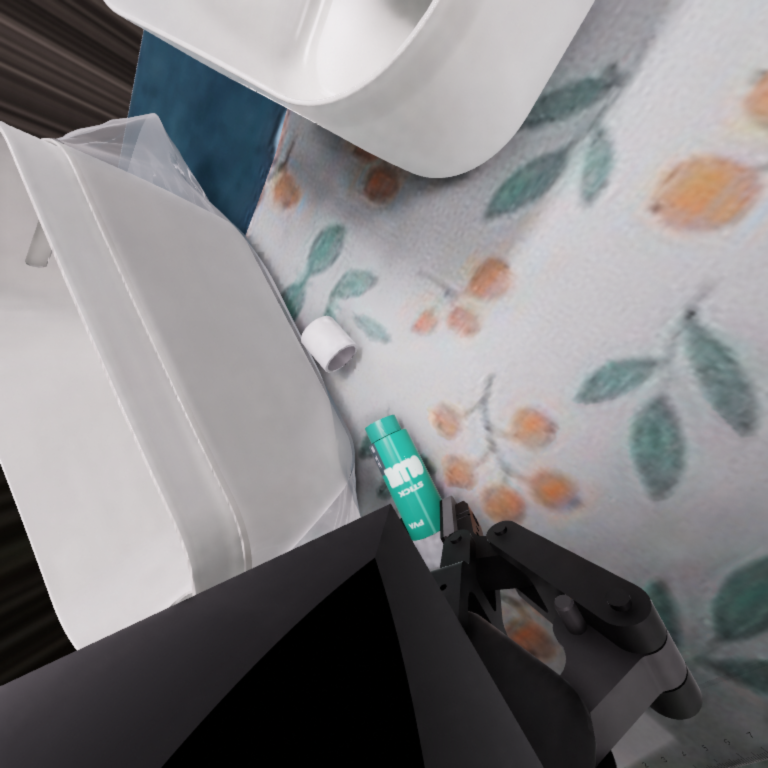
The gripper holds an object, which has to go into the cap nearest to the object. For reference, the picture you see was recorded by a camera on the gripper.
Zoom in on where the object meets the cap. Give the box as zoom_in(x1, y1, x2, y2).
zoom_in(310, 330, 550, 570)
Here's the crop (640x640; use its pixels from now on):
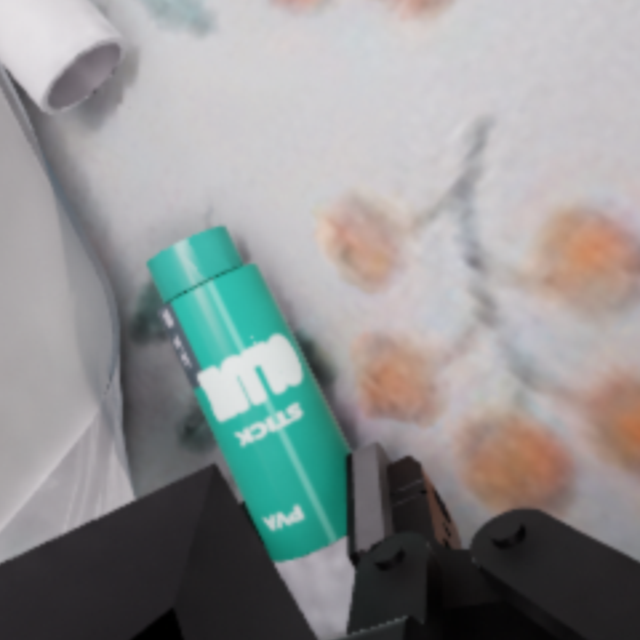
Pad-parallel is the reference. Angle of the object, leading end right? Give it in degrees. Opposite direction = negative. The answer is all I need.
0
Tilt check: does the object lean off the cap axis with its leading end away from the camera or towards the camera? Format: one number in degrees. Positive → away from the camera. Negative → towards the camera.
0
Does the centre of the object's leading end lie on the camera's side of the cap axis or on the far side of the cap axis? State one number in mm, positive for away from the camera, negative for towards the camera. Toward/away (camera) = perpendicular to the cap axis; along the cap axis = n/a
6.6
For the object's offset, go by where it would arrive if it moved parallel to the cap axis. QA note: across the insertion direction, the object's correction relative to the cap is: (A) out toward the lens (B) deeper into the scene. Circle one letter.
A
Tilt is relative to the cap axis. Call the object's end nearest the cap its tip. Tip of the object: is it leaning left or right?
Right.
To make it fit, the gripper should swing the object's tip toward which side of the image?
Left
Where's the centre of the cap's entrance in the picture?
(84, 76)
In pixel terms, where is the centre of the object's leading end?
(186, 244)
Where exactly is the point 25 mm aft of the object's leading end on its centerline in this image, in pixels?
(237, 350)
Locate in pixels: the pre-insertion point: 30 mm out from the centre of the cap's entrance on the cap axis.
(170, 175)
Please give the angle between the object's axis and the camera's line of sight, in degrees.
82
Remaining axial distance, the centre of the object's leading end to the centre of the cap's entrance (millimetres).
42.5 mm
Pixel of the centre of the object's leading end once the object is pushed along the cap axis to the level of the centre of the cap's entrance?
(67, 105)
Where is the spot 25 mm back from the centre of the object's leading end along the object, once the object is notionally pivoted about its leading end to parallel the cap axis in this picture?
(261, 333)
